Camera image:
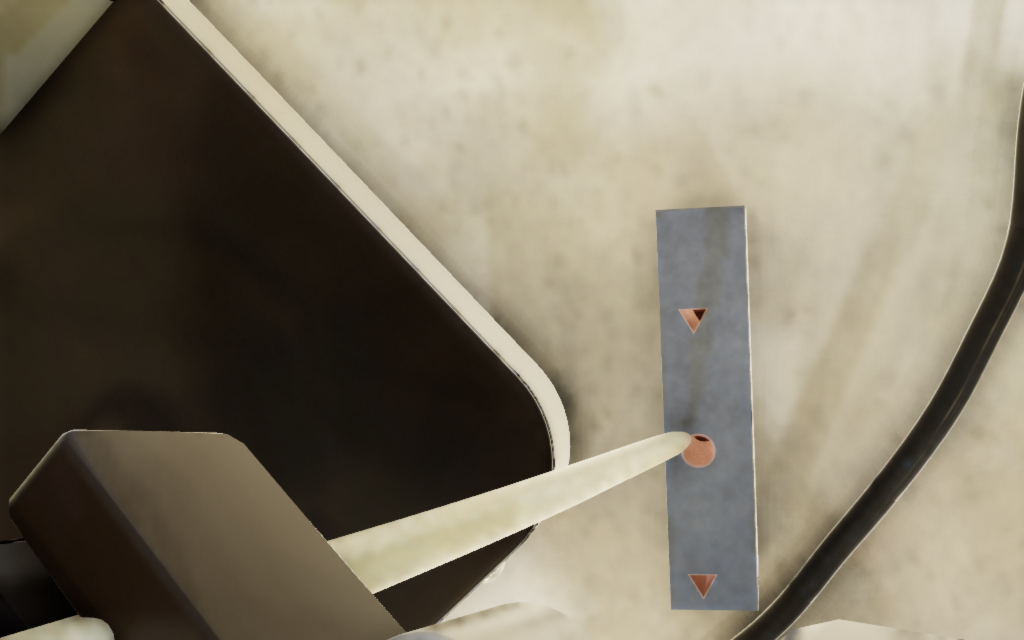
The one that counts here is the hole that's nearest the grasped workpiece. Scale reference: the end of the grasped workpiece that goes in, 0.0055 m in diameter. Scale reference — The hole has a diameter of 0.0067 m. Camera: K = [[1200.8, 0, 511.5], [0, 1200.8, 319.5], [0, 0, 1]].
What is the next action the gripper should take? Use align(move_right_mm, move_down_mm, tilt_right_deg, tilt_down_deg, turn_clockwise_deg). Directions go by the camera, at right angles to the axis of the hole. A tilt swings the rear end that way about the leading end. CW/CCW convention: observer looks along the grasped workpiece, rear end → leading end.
align(2.7, 2.9, 8, 5, 0)
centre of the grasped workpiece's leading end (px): [686, 438]
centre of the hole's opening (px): [698, 450]
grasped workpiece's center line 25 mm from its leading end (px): [662, 447]

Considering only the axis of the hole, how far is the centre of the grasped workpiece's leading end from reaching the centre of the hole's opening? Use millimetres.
Unclear from nearly end-on: probably 0 to 22 mm. A look from the side would help.
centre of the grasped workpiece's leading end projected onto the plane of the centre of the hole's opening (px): [686, 437]
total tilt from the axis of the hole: 9°
